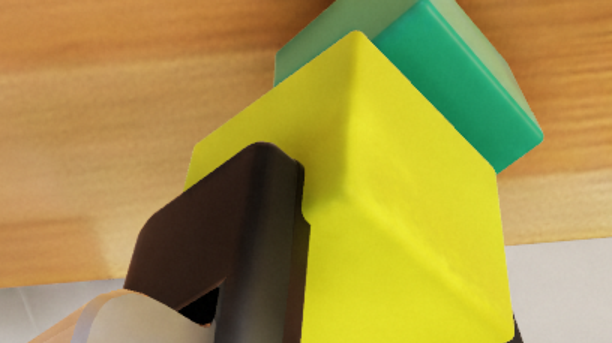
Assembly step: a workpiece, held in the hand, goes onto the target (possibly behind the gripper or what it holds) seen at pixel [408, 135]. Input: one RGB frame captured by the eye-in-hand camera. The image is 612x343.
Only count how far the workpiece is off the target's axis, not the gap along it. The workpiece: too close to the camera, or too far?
Too close
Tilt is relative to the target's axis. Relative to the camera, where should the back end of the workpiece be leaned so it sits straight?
Toward the camera
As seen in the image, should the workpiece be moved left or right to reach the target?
Right
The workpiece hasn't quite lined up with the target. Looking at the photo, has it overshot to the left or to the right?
It has overshot to the left.
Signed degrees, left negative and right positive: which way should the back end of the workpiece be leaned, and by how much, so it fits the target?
+7°
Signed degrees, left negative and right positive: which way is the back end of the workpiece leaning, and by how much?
-7°
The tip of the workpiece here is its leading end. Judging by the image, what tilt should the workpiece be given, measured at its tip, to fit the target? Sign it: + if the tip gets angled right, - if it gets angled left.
-7°
